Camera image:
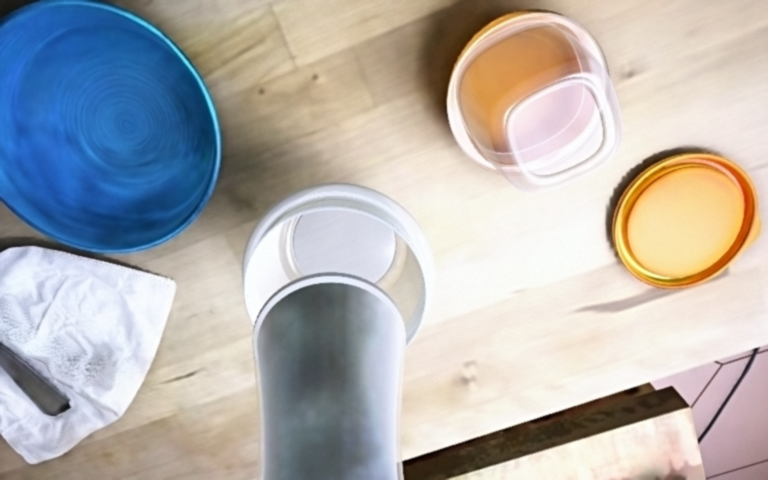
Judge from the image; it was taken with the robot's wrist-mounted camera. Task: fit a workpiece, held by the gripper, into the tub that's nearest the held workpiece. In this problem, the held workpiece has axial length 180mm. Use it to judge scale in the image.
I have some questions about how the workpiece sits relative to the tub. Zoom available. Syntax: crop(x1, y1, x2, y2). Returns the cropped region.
crop(200, 80, 600, 480)
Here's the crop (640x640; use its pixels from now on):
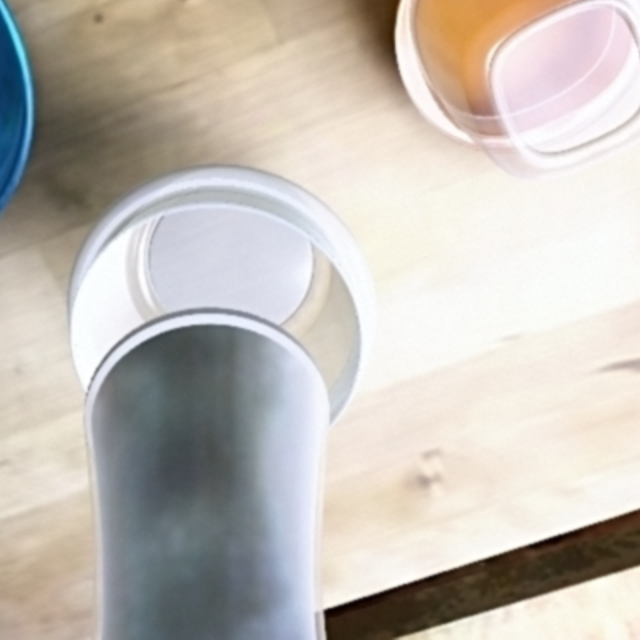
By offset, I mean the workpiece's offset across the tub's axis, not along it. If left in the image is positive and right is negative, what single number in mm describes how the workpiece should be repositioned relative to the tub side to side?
+1 mm
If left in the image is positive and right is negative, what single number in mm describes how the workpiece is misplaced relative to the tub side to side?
-1 mm
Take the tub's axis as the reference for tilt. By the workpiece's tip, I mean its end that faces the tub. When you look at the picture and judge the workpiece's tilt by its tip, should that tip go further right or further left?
The tip should go further right.
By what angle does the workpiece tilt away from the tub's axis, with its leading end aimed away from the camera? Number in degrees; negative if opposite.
-2
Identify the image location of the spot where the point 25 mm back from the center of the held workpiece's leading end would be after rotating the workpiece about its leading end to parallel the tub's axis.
(199,471)
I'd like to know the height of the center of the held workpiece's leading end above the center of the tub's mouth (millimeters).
31
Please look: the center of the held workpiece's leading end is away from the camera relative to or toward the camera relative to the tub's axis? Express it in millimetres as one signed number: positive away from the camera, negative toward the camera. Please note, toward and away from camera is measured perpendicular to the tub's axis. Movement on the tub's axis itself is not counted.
5
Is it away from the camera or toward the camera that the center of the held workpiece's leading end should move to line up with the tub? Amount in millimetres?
5 mm toward
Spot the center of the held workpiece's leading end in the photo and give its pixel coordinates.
(208,415)
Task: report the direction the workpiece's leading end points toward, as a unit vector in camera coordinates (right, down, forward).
[-0.10, -0.38, 0.92]
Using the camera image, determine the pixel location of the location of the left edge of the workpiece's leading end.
(85,402)
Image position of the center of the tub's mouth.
(217,345)
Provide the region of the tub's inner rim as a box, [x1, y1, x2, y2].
[74, 208, 359, 468]
